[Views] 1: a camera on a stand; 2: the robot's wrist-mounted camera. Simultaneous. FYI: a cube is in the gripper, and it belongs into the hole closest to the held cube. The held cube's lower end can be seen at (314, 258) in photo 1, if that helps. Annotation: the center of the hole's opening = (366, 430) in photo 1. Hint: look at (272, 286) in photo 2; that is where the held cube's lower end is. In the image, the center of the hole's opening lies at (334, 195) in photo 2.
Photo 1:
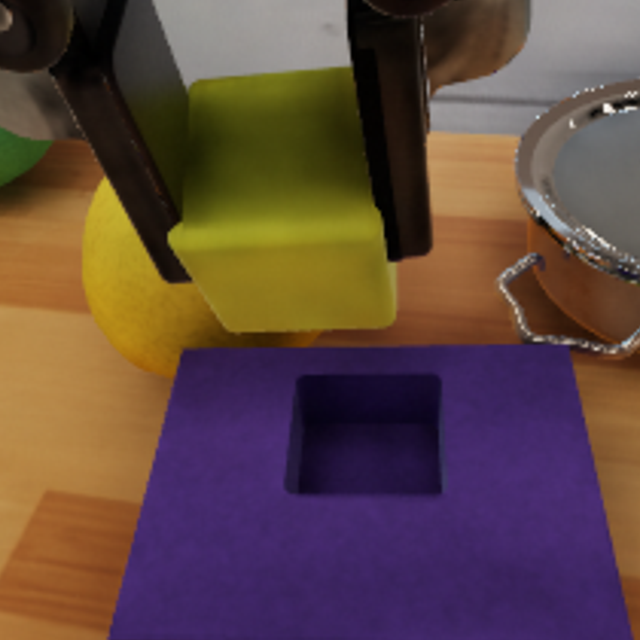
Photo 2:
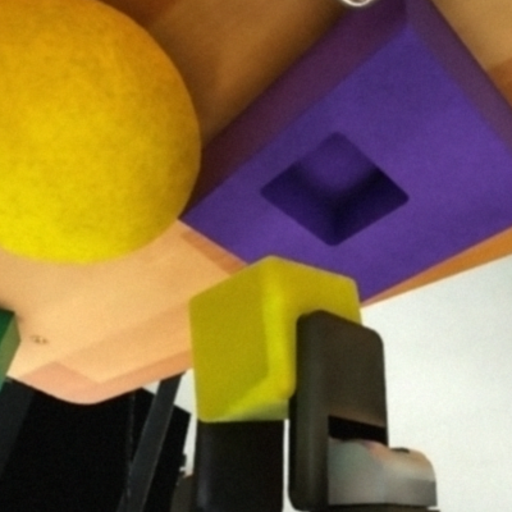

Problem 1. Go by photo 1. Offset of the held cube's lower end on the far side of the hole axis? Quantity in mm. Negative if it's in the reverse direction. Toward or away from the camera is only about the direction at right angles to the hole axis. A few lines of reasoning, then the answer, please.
Photo 1: leading end at (314, 258), hole at (366, 430)
Photo 2: leading end at (272, 286), hole at (334, 195)
Let g be the gap along the axis, d the offset away from photo 1's camera, and s the offset to the right in photo 1
s ≈ -7.0 mm
In photo 1 it looks 30.2 mm out along the axis: 0.63 g + 0.78 d + 0.03 s = 30.2
In photo 2 it looks 21.6 mm out along the axis: 0.68 g - 0.46 d - 0.57 s = 21.6
Solving: g = 33.8 mm, d = 11.7 mm
So: +11.7
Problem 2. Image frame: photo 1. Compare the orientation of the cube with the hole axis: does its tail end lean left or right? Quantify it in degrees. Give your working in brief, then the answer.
Leading end at (314, 258)
20 mm back along its center line: (289, 188)
If it were straight, that would be at (302, 154)
The difference has a component of 15.0 px left
At about 6.63 px/mm, that's 15.0 / 6.63 = 2.3 mm
Its tail end leans asin(2.3 / 20) = 7° that way, so its leading end points right
So: Left, 7°
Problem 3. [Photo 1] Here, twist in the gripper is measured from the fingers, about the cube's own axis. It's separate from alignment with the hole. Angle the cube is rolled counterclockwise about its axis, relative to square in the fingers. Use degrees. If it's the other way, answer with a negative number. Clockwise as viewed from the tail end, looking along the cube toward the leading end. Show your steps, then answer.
Across its leading end, its midline runs from (233, 262) to (397, 254)
Square in the fingers, that would run from (233, 267) to (397, 249)
So it's rolled about 4° clockwise
So: -4
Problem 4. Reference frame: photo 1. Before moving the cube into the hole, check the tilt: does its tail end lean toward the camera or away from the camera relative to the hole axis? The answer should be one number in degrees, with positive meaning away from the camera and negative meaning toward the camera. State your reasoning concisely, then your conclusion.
If it were straight, the cube would be seen about 52° from end-on
It's seen about 33° from end-on
Its tail end leans 52 - 33 = 19° toward the camera, so its leading end points away from the camera
So: -19
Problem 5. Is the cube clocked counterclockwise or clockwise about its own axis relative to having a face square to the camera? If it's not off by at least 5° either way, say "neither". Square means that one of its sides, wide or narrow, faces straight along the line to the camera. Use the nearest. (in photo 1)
Clockwise
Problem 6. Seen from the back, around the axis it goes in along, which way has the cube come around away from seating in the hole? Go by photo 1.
Clockwise
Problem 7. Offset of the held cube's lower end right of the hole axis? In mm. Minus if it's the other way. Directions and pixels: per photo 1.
-7.0
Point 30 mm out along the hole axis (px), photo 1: (360, 317)
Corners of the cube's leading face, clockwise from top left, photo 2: (184, 296), (269, 251), (357, 277), (274, 312)
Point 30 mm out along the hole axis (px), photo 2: (329, 281)
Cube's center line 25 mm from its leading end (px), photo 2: (285, 391)
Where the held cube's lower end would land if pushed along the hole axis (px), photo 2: (285, 188)
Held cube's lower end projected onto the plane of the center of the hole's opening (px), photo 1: (328, 389)
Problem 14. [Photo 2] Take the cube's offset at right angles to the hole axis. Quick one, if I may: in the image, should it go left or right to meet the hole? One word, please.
right
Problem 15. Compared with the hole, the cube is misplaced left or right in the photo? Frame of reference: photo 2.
Left
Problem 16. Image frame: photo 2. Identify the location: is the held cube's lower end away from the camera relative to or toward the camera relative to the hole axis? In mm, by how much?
Toward, 1.0 mm
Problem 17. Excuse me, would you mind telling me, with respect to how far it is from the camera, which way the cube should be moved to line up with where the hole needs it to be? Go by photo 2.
Farther from the camera
